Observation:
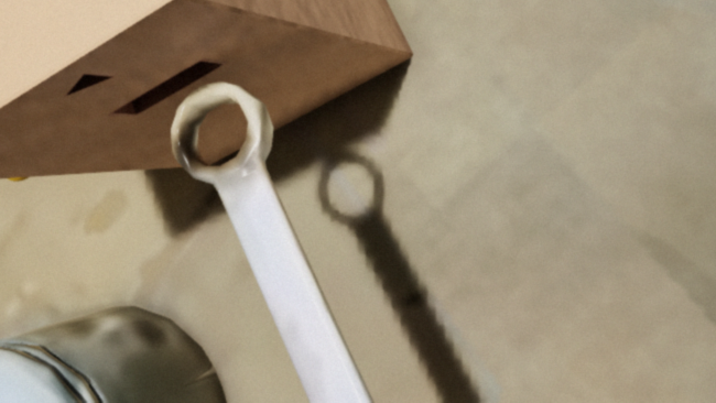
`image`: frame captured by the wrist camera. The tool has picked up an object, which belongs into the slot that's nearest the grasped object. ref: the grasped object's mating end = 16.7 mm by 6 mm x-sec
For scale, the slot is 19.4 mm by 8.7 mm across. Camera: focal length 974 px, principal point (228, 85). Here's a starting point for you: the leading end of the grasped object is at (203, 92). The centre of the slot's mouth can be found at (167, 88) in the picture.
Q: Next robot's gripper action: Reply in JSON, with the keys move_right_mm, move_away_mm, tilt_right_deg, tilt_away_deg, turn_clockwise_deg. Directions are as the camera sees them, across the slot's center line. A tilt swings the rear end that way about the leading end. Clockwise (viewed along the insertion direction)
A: {"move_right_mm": -5.4, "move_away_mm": 2.1, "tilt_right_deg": -1, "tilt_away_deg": 9, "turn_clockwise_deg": -7}
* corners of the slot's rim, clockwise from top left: (110, 113), (200, 60), (224, 64), (137, 114)
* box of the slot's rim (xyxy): [110, 60, 224, 114]
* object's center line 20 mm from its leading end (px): (250, 196)
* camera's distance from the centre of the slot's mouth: 16.8 cm
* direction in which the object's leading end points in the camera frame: [-0.39, -0.84, 0.38]
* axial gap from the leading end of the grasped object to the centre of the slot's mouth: 3.6 mm
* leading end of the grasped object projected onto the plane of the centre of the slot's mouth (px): (195, 73)
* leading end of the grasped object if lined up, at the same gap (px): (175, 107)
